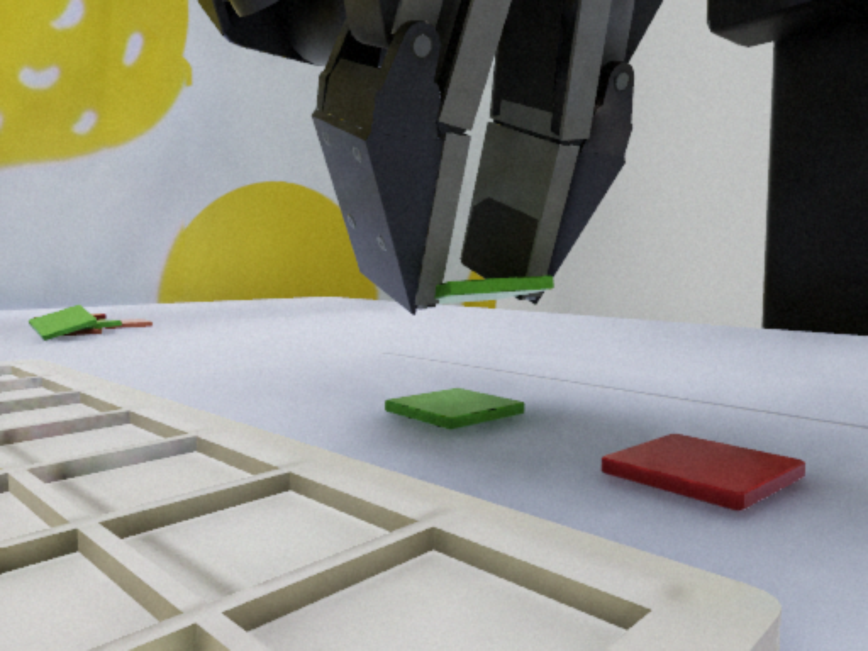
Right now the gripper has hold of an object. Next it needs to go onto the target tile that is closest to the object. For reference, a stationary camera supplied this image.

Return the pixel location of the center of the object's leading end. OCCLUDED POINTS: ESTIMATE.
(477, 297)

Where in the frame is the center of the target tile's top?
(454, 400)

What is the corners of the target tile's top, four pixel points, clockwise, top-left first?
(382, 399), (457, 387), (527, 401), (450, 417)

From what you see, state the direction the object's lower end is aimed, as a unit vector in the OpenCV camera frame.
[0.10, 1.00, -0.02]

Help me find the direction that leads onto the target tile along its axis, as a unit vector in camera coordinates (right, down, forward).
[0.00, 1.00, 0.10]

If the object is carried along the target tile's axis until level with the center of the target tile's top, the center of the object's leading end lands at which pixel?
(477, 412)

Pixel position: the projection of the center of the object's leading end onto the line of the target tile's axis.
(454, 294)

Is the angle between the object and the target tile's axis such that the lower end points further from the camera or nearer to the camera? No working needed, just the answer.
Nearer

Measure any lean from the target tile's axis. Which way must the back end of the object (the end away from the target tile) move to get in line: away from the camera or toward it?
Toward it

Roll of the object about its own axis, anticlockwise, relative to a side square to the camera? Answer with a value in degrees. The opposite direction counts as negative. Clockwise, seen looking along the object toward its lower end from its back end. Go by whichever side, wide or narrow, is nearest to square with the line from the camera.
27

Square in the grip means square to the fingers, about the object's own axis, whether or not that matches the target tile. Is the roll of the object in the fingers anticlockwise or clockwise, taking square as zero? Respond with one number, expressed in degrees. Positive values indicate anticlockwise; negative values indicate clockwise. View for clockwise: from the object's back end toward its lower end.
-10

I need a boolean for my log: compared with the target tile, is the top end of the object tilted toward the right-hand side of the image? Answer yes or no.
no

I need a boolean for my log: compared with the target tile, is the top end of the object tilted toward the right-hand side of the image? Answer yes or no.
no

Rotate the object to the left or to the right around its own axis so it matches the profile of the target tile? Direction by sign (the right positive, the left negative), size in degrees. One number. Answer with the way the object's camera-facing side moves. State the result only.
17

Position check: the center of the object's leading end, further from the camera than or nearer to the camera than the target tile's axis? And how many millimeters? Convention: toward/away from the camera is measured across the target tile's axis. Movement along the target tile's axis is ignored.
12.7 mm nearer

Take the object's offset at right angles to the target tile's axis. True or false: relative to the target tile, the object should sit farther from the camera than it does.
True

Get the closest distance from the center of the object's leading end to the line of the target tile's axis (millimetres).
13.9
